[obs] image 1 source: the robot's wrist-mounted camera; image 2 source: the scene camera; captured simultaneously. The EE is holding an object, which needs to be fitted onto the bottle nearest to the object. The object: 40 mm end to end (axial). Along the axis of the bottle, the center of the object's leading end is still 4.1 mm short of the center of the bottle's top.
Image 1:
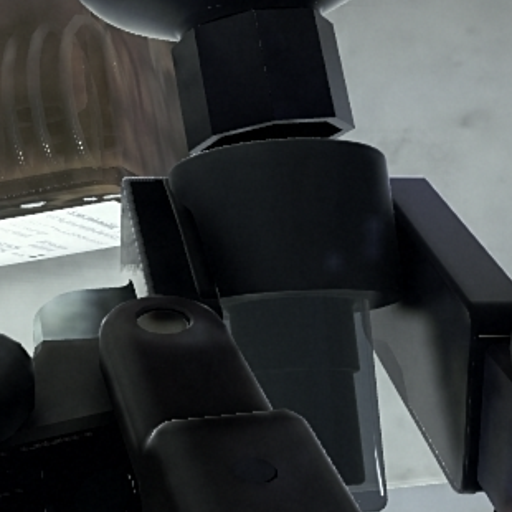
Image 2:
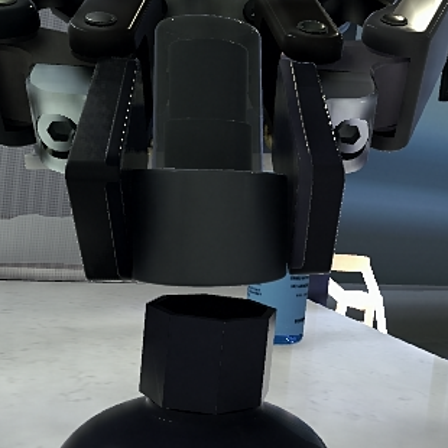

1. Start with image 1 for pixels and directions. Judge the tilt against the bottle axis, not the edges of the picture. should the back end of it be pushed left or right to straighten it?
right
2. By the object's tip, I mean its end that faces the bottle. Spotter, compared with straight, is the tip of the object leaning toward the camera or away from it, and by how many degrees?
Away from the camera, 2.4°
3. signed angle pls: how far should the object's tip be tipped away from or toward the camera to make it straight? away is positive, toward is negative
-2.4°
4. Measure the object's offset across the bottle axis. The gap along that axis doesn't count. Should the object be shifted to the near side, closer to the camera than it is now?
No
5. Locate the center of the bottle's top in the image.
(270, 140)
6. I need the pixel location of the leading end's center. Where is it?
(275, 164)
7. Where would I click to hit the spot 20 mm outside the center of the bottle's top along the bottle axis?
(300, 299)
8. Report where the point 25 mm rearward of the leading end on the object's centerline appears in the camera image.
(297, 374)
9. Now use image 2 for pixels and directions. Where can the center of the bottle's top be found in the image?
(212, 306)
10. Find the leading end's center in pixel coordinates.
(208, 276)
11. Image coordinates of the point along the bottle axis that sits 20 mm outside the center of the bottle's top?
(224, 181)
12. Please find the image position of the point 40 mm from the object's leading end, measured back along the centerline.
(209, 28)
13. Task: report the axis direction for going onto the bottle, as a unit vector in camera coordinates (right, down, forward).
[-0.11, 0.99, 0.10]
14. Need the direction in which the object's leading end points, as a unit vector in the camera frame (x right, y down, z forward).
[-0.02, 1.00, 0.10]
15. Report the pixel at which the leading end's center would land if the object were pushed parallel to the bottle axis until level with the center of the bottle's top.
(206, 300)
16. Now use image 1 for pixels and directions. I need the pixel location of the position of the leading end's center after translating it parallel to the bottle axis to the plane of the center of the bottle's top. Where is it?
(269, 132)
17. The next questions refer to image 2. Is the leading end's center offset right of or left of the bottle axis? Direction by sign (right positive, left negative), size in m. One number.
-0.0011
